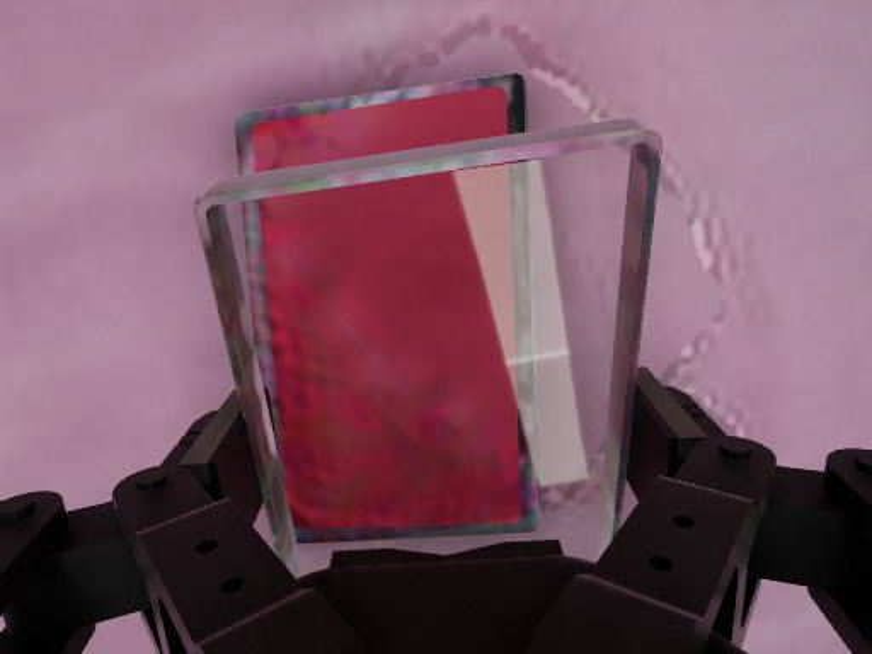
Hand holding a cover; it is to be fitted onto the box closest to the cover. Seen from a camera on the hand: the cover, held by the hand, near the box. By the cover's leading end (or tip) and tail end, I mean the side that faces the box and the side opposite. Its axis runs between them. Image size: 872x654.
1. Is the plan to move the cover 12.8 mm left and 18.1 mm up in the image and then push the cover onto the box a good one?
No. Swing the cover's tail end 19 degrees up in the image, pivoting on its leading end. Then make that move, and slide it straight on.

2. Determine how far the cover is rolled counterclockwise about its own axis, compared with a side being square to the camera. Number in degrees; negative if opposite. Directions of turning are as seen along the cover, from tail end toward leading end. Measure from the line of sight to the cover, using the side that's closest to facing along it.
1

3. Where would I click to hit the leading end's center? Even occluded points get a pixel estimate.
(439, 424)

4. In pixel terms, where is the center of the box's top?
(390, 324)

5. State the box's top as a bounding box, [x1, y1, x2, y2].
[223, 73, 540, 548]

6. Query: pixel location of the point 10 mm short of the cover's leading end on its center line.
(440, 453)

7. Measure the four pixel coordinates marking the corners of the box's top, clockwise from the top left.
(223, 91), (525, 73), (540, 534), (271, 548)

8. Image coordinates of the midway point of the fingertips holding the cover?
(441, 408)

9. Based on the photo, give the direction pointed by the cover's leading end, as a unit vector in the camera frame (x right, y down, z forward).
[-0.02, -0.47, 0.88]

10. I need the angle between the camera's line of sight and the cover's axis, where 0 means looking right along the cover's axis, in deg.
37 degrees

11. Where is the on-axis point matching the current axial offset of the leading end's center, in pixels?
(381, 345)

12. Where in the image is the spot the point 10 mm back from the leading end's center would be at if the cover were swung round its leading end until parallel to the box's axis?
(439, 439)

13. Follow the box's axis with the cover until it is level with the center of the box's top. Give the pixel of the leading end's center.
(438, 390)
